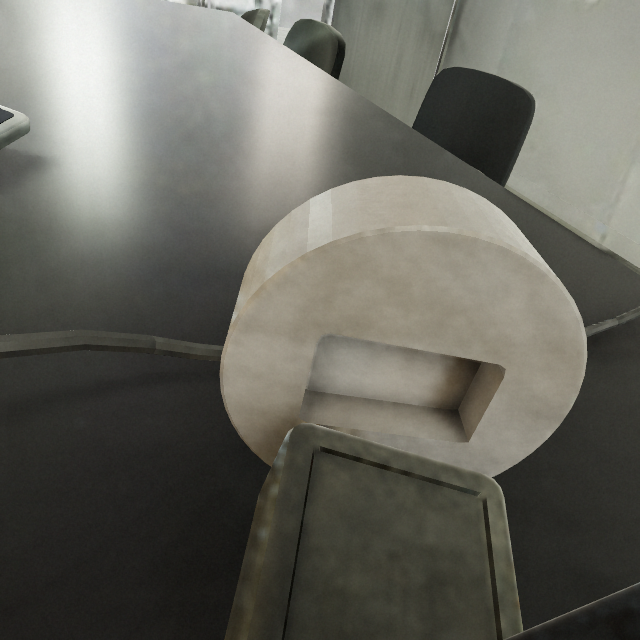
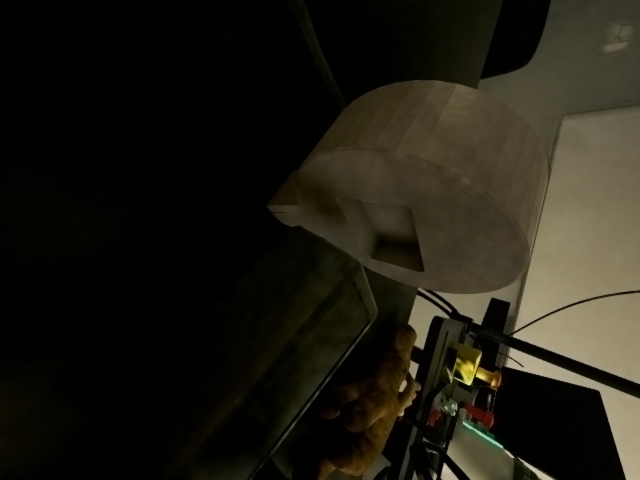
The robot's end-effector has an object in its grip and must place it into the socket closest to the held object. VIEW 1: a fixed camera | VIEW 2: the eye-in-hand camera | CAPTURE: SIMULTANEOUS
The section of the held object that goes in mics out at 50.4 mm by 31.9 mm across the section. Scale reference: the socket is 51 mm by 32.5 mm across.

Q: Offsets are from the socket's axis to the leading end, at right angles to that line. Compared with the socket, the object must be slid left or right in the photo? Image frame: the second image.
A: Right
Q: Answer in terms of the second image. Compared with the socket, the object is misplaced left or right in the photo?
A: Left
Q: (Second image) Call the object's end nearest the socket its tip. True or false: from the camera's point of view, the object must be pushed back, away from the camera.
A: True
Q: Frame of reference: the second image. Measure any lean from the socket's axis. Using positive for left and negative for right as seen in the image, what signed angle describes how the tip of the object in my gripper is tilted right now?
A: -11.1°
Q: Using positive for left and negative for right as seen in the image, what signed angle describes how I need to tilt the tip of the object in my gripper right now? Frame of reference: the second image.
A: 11.1°
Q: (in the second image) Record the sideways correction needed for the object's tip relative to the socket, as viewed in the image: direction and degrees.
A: Left, 11.1°
